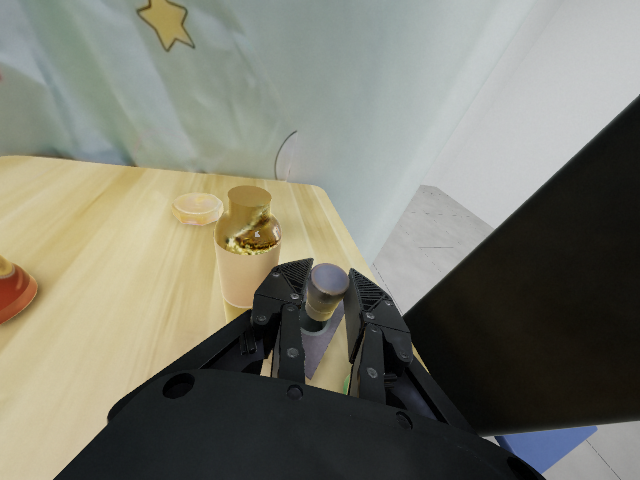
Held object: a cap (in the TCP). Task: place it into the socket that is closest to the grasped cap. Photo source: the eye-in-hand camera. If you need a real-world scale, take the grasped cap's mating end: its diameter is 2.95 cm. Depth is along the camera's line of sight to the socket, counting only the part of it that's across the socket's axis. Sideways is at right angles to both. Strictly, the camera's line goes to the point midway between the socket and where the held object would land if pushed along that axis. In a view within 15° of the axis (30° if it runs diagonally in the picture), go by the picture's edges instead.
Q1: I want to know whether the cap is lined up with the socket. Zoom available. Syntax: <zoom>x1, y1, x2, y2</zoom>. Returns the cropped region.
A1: <zoom>260, 260, 360, 360</zoom>
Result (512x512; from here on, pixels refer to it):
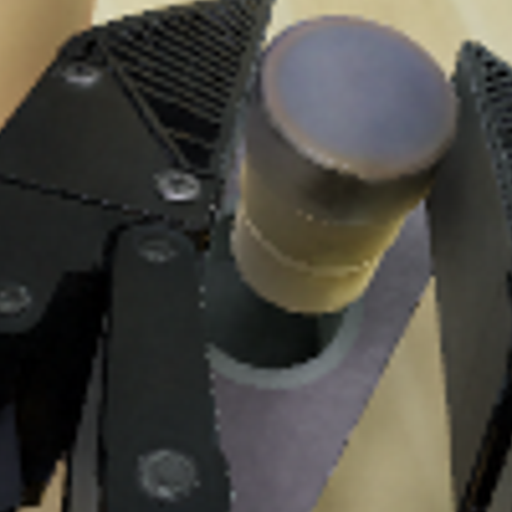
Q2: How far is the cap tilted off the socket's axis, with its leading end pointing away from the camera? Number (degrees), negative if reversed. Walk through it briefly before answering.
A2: If it were straight, the cap would be seen about 32° from end-on
It's seen about 34° from end-on
Its upper end leans 34 - 32 = 2° further from the camera, so its leading end points nearer to the camera
Final answer: -2
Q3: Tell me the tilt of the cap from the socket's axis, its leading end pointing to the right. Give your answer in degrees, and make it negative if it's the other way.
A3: 4
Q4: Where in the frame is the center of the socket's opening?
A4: [266, 284]
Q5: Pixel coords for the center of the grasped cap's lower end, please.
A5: [303, 246]
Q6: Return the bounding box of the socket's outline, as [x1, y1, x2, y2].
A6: [183, 209, 347, 368]
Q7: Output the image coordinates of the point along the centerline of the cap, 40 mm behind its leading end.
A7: [350, 107]
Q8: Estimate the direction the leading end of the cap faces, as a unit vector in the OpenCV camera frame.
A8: [-0.19, 0.77, 0.61]
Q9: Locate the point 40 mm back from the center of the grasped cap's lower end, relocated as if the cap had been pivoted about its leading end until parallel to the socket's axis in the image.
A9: [363, 117]
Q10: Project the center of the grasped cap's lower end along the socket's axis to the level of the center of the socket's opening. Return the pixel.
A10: [283, 289]
